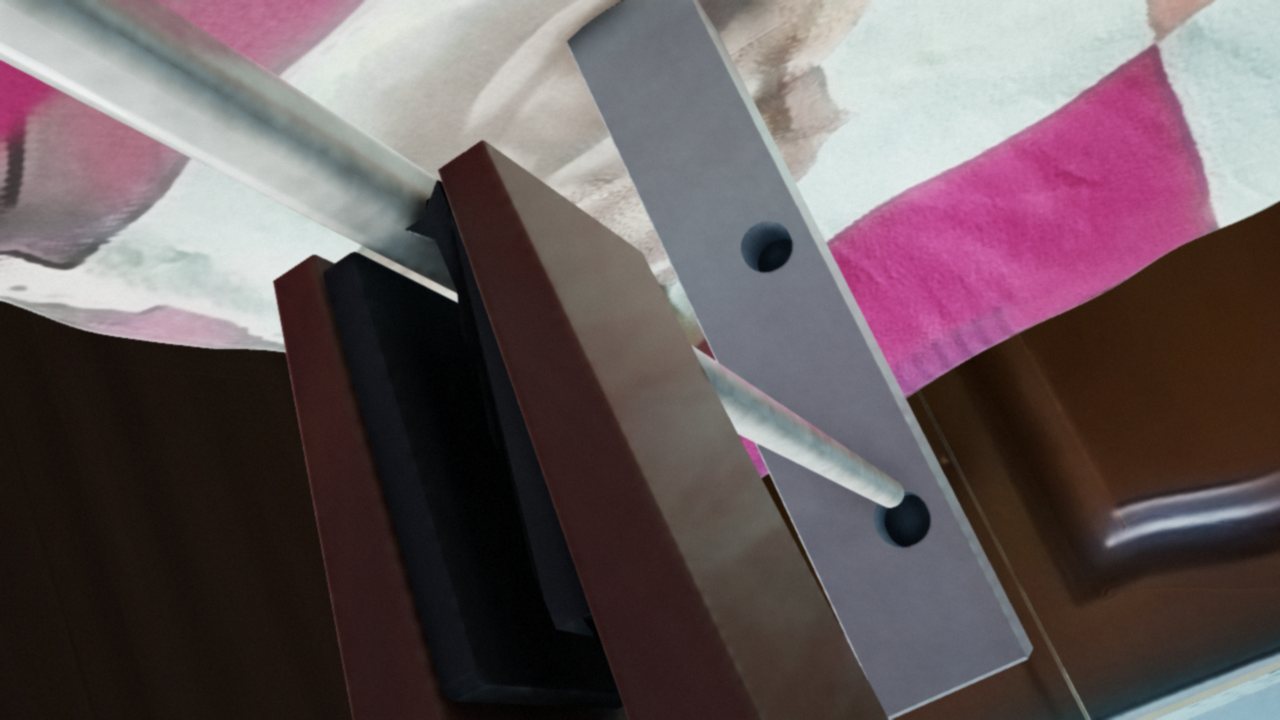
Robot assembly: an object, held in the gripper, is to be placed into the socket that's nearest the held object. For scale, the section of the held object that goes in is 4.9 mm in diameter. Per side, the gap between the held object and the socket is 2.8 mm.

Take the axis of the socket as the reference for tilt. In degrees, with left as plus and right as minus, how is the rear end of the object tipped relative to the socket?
+8.9°

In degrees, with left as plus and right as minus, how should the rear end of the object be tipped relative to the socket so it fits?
-8.9°

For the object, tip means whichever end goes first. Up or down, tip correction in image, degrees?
Up 6.8°

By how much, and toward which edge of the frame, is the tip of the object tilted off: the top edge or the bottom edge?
6.8° toward the bottom edge

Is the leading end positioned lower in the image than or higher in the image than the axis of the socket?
higher

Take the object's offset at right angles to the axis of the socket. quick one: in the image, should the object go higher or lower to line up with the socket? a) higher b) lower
b

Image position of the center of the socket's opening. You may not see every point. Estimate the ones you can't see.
(901, 519)

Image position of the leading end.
(892, 494)

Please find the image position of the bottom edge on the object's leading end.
(892, 508)

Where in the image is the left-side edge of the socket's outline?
(873, 519)

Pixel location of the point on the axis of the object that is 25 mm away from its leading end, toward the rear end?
(844, 467)

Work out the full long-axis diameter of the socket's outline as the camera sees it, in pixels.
57

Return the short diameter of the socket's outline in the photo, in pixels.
55

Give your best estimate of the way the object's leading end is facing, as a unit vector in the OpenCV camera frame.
[0.45, 0.25, 0.85]

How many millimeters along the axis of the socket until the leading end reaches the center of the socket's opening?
Hard to tell from nearly end-on: probably 21 to 47 mm. A look from the side would settle it.

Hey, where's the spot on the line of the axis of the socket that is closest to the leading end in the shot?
(878, 512)

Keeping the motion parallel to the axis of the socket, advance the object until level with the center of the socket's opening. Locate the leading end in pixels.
(913, 503)
